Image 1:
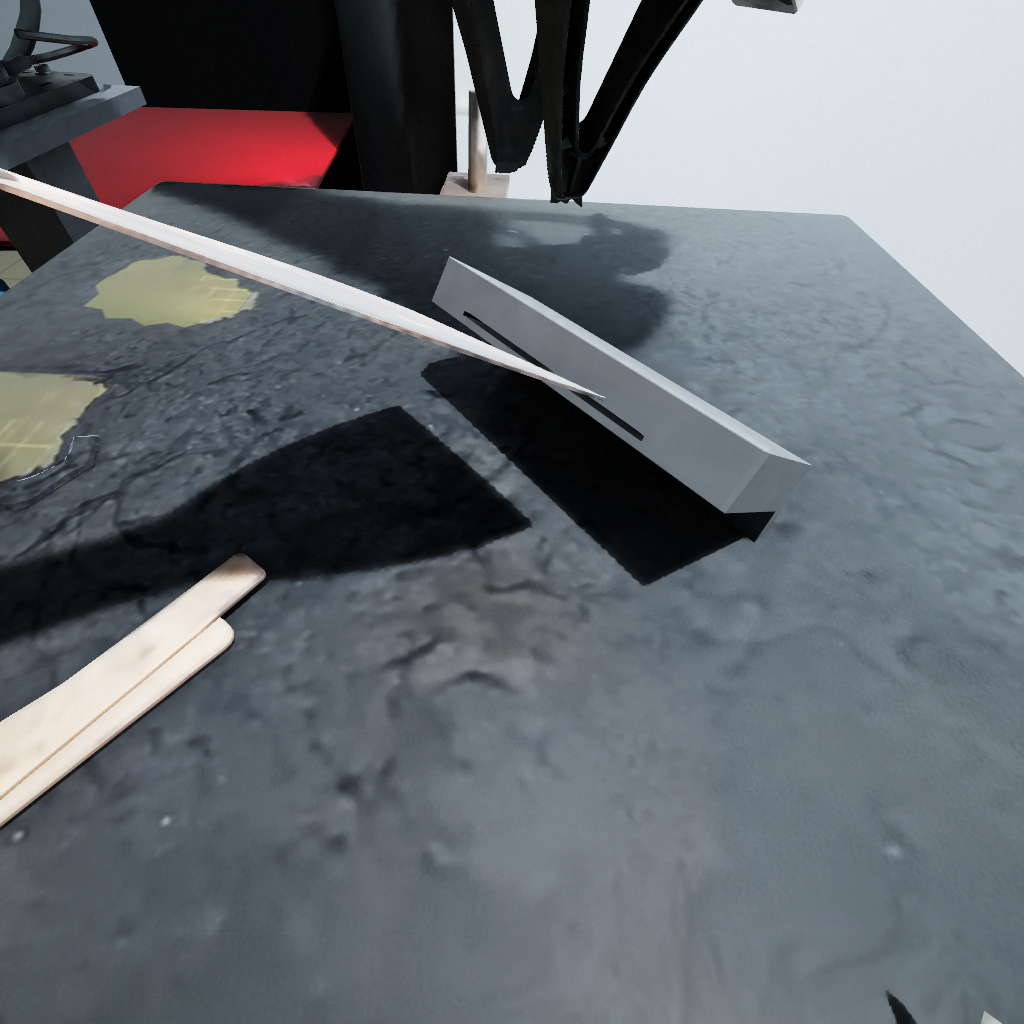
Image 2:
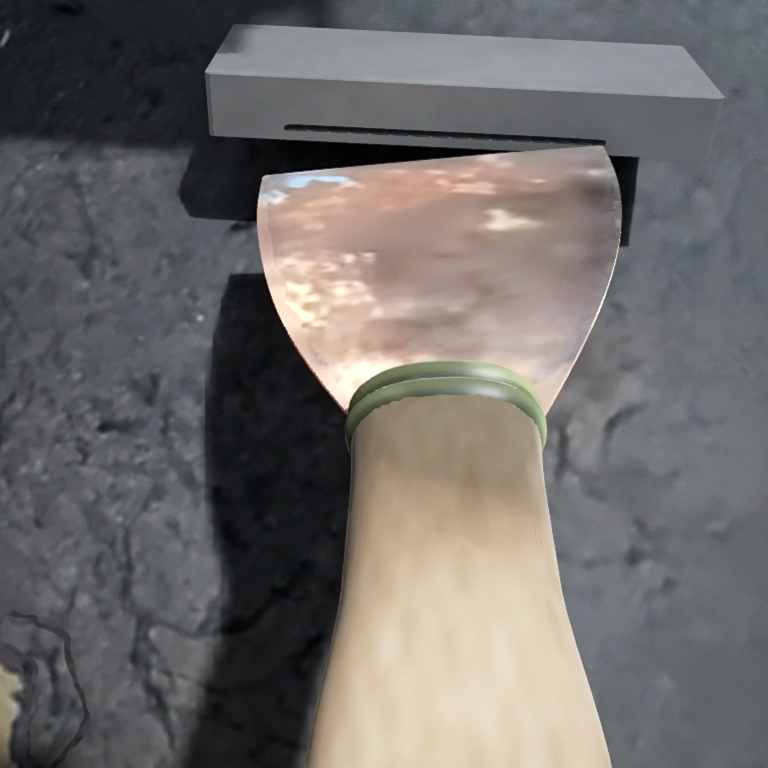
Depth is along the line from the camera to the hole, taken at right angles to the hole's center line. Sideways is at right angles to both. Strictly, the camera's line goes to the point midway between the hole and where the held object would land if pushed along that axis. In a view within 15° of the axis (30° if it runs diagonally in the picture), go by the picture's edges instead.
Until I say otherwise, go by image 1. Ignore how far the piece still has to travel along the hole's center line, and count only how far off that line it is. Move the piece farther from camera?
No

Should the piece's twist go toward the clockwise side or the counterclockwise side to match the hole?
clockwise

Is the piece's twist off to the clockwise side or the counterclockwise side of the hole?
counterclockwise
